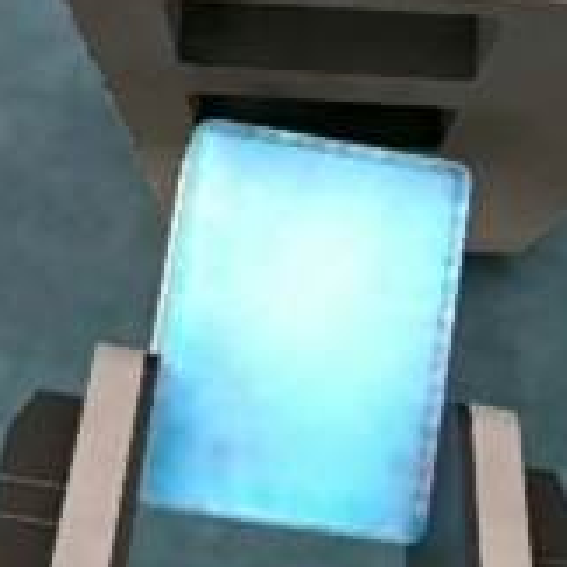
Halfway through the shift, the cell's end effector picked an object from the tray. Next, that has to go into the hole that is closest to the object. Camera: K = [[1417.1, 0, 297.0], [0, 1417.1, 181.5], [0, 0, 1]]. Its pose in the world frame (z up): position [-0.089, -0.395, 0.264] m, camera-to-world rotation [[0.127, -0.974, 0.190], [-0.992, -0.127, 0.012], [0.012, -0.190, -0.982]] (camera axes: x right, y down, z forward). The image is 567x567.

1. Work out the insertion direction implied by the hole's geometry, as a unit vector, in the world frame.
[1.00, 0.07, 0.00]
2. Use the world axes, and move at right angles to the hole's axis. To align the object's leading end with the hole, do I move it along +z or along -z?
-z
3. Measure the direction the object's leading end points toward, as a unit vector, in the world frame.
[1.00, -0.02, 0.00]
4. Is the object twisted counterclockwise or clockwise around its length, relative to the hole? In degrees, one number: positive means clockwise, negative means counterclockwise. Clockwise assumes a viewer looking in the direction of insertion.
8
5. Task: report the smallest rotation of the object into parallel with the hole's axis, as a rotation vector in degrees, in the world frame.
[0, 0, 5]
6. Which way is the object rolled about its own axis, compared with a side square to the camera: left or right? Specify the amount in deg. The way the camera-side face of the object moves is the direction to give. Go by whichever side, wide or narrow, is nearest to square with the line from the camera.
8 degrees right
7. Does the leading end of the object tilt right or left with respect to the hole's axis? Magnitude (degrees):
5 degrees right
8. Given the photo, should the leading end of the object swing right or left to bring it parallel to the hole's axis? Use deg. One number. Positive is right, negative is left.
-5
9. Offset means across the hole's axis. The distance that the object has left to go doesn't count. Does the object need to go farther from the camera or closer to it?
Farther from the camera, by 8.3 mm.
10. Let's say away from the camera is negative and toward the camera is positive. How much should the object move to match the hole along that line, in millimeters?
-8.3 mm
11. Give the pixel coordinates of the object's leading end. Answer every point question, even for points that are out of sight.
(322, 156)
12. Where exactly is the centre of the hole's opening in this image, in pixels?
(320, 122)
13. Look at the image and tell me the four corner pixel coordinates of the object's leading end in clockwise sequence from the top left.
(200, 112), (475, 161), (428, 194), (185, 151)
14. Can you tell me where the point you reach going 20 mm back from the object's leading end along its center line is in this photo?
(297, 323)
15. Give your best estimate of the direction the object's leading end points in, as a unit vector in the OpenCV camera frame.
[0.15, -0.97, 0.19]
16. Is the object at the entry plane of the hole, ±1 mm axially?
no
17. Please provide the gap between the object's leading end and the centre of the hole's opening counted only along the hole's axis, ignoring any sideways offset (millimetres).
6.1
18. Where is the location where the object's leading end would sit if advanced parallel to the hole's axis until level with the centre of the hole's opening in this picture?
(325, 106)
